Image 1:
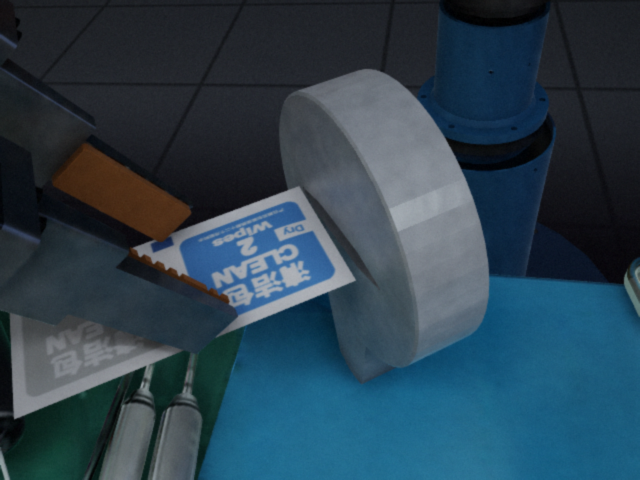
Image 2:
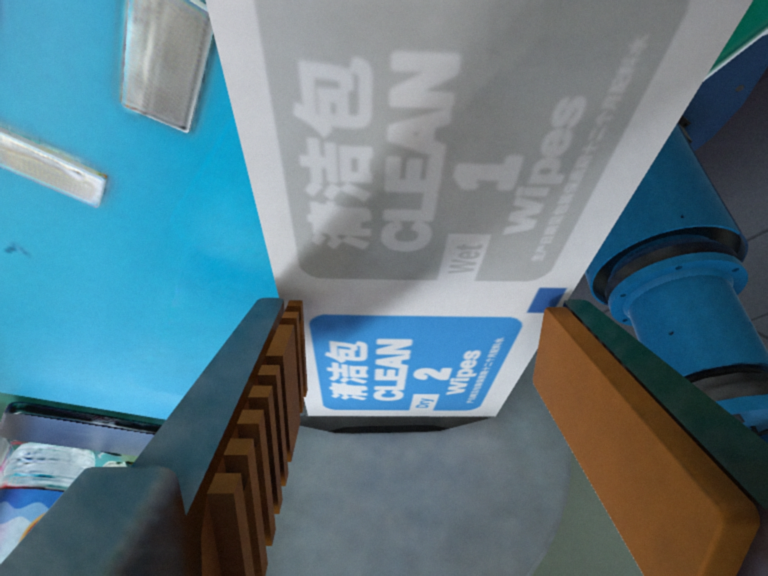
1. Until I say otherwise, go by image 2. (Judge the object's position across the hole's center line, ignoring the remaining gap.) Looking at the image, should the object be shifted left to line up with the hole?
Yes
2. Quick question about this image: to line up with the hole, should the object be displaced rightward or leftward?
It should be displaced leftward.
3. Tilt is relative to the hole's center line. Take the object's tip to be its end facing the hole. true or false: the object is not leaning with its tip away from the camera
true
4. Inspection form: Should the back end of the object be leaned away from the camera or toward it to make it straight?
The back end should be leaned 3° toward the camera.
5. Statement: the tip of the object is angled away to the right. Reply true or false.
false
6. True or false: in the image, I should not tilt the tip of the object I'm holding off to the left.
True
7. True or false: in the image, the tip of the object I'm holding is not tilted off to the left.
False
